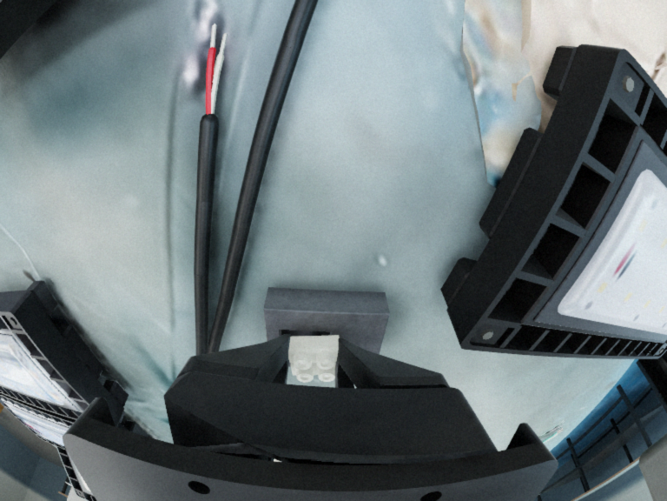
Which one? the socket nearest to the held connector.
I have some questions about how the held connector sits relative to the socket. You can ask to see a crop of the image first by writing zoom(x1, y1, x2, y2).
zoom(280, 310, 410, 440)
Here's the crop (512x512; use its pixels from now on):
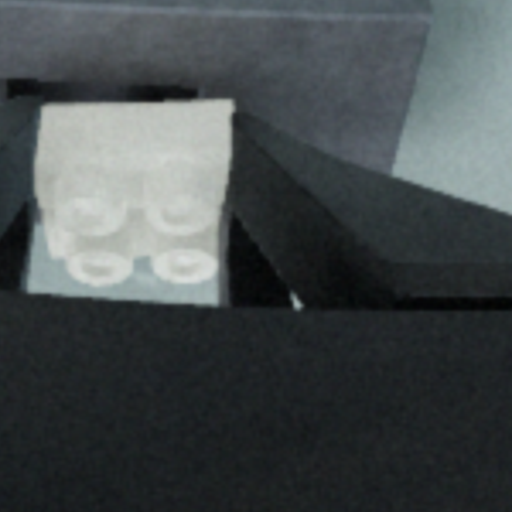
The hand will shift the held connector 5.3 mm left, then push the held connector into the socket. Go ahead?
Not yet. Twist the held connector 6° clockwise, as seen from its tail end. Then make that move, and guide it straight in.
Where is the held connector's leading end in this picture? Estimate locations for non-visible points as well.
(140, 149)
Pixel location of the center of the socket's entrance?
(99, 142)
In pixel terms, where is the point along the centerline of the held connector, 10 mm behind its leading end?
(139, 212)
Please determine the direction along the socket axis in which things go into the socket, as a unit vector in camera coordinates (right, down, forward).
[-0.02, -0.54, 0.84]
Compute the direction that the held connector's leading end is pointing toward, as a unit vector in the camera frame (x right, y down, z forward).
[-0.02, -0.55, 0.83]
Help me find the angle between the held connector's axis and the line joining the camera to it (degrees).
51
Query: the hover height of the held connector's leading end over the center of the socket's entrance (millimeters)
1.0
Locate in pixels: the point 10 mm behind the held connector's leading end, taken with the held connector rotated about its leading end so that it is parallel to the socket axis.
(139, 211)
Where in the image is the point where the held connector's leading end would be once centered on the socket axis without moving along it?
(98, 148)
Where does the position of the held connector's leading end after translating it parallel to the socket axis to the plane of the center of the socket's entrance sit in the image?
(141, 142)
